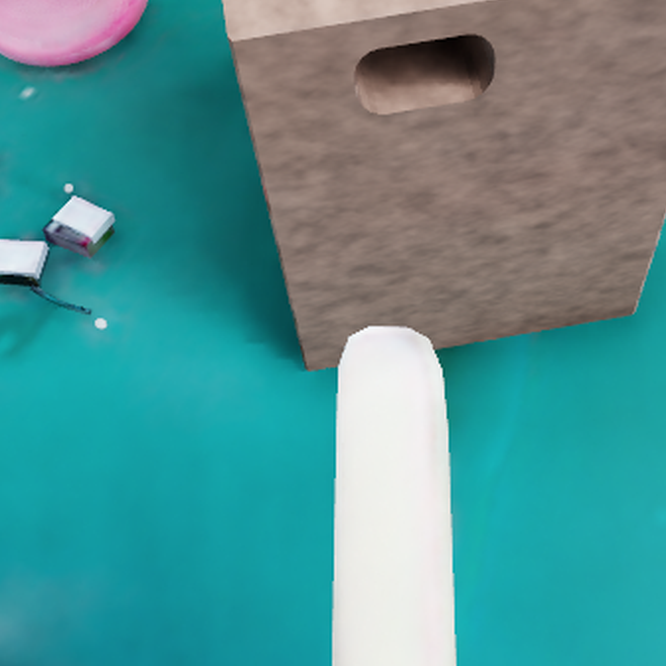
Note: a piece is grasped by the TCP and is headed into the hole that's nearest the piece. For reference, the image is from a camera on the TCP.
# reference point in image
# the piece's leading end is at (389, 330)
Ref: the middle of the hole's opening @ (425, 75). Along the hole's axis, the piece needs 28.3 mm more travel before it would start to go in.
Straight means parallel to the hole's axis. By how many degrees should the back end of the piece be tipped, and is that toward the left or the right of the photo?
11.3°, toward the right.
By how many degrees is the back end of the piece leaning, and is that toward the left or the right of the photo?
11.3°, toward the left.
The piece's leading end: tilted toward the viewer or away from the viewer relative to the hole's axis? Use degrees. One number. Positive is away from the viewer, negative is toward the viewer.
-9.4
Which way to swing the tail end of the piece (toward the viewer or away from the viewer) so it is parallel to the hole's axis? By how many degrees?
toward, 9.4°
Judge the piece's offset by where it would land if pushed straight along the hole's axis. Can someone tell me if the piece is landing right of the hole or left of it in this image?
It's landing left of it.
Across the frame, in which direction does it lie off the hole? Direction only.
left
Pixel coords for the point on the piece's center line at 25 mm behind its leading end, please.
(389, 602)
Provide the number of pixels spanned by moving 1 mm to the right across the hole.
9.4
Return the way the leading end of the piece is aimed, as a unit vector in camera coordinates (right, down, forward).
[0.00, -0.94, 0.34]
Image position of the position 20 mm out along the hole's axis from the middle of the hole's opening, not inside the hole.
(463, 231)
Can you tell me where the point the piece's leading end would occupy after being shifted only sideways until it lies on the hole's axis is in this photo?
(482, 304)
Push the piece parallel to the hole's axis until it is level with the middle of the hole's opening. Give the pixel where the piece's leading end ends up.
(343, 100)
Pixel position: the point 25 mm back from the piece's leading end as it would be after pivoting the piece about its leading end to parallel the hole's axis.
(440, 589)
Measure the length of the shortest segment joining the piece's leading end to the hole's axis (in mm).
9.2 mm
